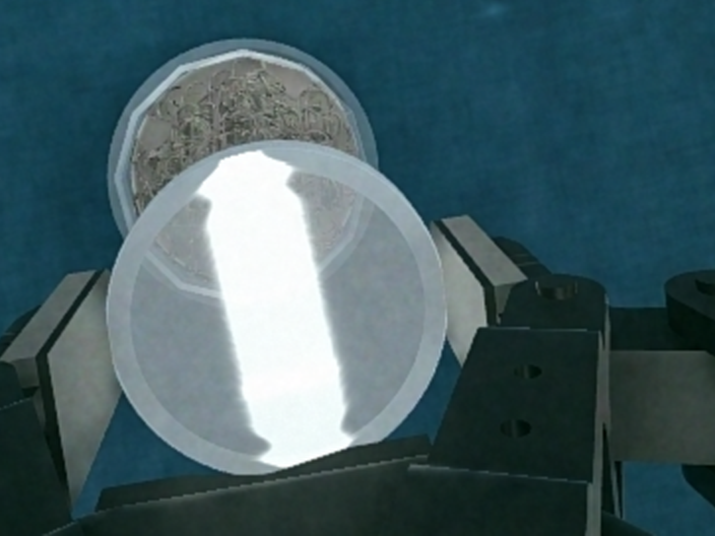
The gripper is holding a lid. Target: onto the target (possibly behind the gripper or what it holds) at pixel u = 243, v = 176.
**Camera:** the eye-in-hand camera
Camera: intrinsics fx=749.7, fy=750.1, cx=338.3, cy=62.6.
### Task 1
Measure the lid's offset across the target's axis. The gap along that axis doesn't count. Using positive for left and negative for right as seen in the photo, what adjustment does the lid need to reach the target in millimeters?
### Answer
+8 mm

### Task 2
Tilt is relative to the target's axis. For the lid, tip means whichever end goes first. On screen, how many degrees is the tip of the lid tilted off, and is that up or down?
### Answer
6°, up

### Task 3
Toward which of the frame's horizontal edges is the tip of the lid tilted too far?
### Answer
Toward the top edge

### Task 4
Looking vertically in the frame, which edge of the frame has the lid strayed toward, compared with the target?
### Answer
The bottom edge

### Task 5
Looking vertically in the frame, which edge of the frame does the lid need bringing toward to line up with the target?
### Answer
The top edge

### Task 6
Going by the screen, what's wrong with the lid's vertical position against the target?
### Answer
It's low
